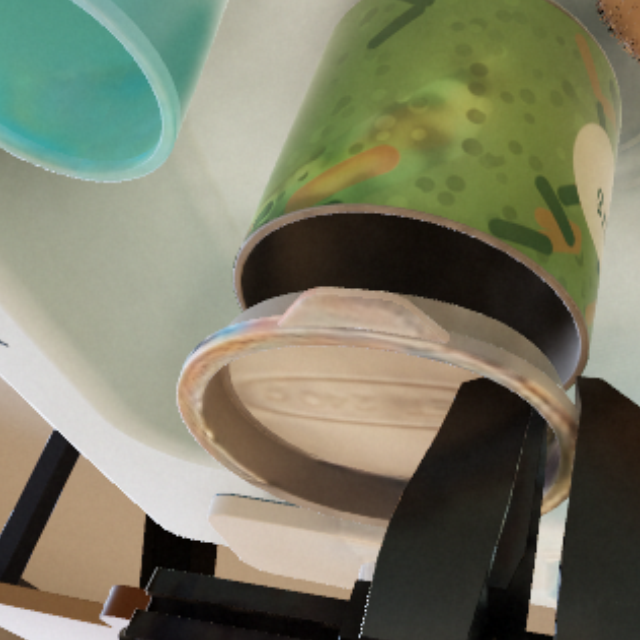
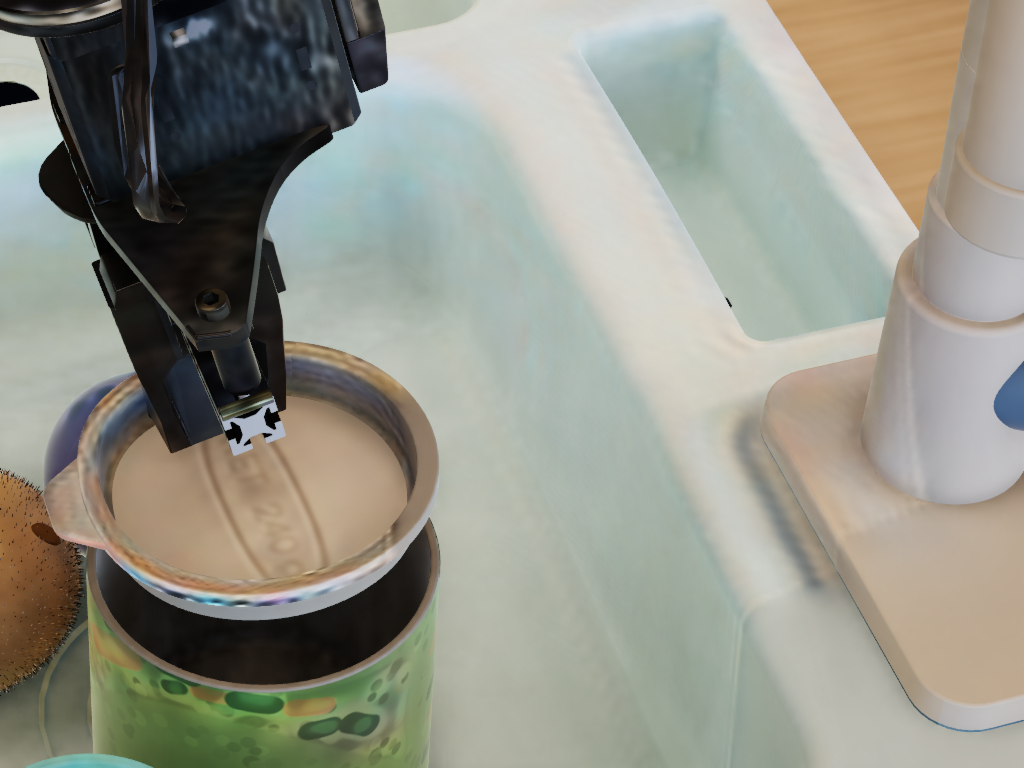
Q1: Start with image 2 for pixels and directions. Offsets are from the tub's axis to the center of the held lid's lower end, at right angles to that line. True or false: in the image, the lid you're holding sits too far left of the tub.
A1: True
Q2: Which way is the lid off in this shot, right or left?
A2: It's off to the left.
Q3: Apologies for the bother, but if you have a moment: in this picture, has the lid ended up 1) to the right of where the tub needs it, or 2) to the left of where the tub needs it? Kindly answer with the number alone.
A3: 2
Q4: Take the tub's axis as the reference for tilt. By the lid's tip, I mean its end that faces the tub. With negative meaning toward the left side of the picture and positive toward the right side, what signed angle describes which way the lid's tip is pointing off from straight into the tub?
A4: +4°
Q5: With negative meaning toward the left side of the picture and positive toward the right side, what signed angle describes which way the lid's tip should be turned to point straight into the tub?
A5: -4°
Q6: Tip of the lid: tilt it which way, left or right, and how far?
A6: 4° to the left
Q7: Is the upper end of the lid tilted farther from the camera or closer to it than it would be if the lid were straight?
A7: farther
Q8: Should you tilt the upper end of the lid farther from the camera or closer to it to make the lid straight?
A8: closer
